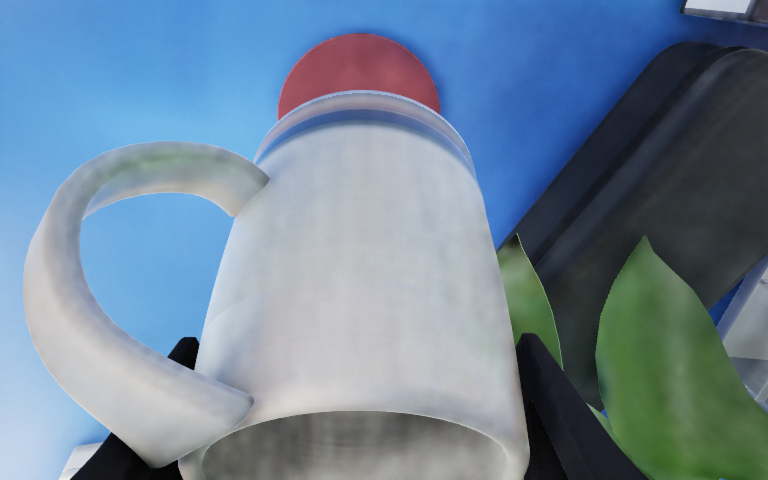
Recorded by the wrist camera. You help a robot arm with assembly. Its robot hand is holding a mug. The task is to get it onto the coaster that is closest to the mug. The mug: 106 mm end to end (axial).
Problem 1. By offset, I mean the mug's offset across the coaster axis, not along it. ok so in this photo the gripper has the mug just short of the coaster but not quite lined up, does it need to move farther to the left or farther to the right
farther to the right
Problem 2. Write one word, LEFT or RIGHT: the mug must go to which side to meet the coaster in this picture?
RIGHT
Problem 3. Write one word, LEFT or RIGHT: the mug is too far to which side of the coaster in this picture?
LEFT
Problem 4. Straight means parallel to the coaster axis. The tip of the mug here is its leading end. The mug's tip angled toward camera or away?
toward
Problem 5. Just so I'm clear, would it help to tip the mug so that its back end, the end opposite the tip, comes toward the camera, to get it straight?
Yes
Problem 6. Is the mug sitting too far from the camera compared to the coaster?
No
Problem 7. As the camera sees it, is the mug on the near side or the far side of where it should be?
the near side
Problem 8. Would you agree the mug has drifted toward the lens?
Yes
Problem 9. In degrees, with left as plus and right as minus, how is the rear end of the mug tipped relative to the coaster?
+8°
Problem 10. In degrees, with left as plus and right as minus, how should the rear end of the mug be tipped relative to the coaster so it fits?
-8°
